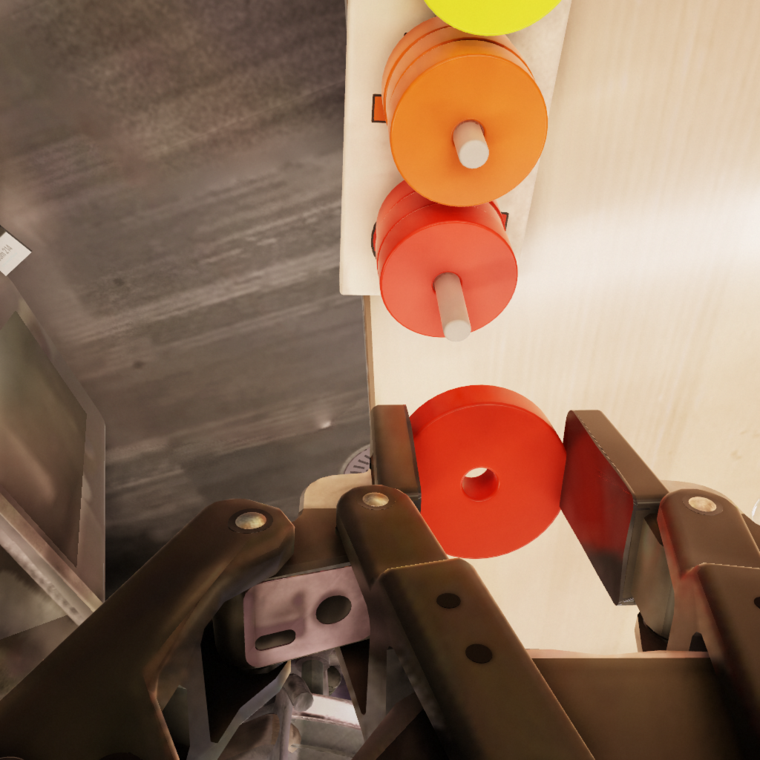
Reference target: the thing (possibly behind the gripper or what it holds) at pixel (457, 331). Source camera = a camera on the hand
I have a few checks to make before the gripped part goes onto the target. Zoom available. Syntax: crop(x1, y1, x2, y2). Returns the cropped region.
crop(320, 290, 640, 610)
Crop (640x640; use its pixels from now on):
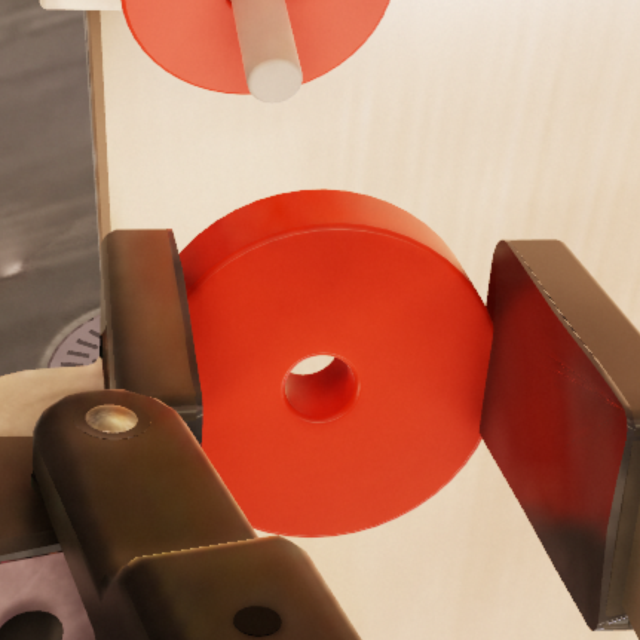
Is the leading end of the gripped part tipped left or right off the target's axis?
Left
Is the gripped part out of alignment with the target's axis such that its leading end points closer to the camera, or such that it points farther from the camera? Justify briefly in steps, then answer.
Leading end at [309, 343]
10 mm back along its center line: [325, 388]
If it were straight, that would be at [323, 412]
The difference has a component of 19.8 px closer to the camera
At about 6.38 px/mm, that's 19.8 / 6.38 = 3.1 mm
Its tail end leans asin(3.1 / 10) = 18° that way, so its leading end points farther from the camera
Answer: Farther
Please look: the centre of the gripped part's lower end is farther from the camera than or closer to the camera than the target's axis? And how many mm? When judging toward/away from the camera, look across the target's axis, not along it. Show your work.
Leading end at [309, 343], target at [275, 83]
Gap along the axis ≈ 35.2 mm
Pushed straight on, it lands at [268, 142]
Its miss has a component of 56.2 px farther from the camera
Scale that way ≈ 6.28 px/mm
Offset = 56.2 / 6.28 = 8.9 mm
Answer: Farther, 8.9 mm
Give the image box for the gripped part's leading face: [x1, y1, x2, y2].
[141, 187, 476, 487]
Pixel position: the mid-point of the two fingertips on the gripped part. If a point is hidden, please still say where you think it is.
[321, 316]
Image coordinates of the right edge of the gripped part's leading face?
[474, 304]
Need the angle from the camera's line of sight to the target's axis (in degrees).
38°
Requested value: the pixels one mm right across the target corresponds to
8.2
